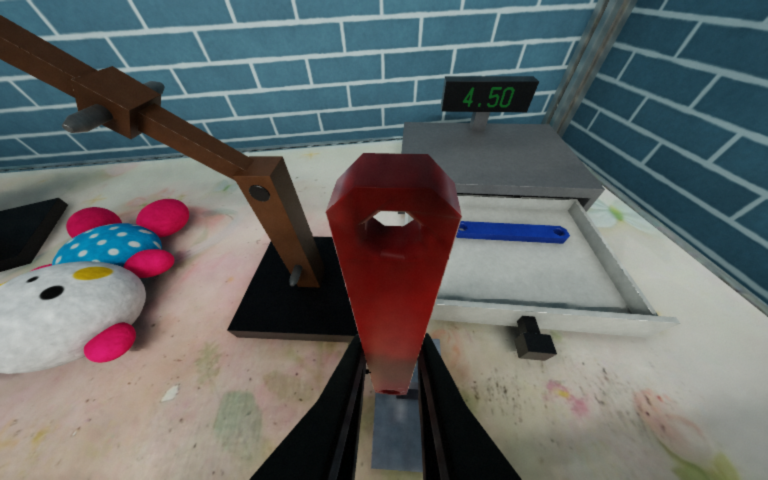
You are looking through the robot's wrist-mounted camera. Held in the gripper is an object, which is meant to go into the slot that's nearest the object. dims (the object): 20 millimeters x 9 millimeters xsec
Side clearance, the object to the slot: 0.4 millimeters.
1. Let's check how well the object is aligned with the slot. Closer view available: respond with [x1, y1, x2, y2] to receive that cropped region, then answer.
[320, 320, 460, 460]
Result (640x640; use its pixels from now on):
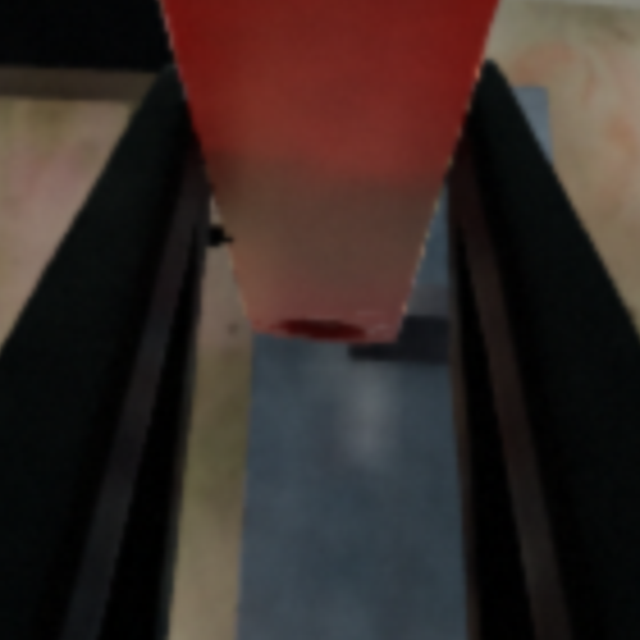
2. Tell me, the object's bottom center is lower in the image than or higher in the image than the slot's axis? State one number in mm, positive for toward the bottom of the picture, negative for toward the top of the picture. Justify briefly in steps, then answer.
Bottom at (323, 304), slot at (420, 323)
Gap along the axis ≈ 9.0 mm
Pushed straight in, it lands at (323, 315)
Its miss has a component of 7.8 px toward the top of the picture
Scale that way ≈ 7.98 px/mm
Offset = 7.8 / 7.98 = 1.0 mm
So: -1.0
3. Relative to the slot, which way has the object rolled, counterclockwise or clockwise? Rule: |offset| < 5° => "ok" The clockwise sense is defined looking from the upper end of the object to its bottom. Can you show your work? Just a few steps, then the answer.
Across its bottom, its midline runs from (277, 300) to (369, 307)
Matched to the slot, that would run from (277, 301) to (369, 306)
So it's rolled about 1° clockwise
So: ok
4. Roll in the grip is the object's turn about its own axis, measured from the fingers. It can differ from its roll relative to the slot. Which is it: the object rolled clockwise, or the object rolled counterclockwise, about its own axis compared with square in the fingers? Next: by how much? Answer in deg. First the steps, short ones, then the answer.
Across its bottom, its midline runs from (277, 300) to (369, 307)
Square in the fingers, that would run from (277, 302) to (369, 306)
So it's rolled about 1° clockwise
So: 1° clockwise
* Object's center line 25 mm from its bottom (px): (324, 264)
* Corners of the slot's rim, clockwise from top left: (349, 280), (489, 288), (493, 367), (348, 359)
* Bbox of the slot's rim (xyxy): [348, 280, 493, 367]
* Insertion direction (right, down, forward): [0.02, 0.66, 0.75]
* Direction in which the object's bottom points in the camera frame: [0.02, 0.67, 0.75]
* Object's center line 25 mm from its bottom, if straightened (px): (323, 266)
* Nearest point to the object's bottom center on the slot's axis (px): (424, 311)
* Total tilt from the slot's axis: 1°
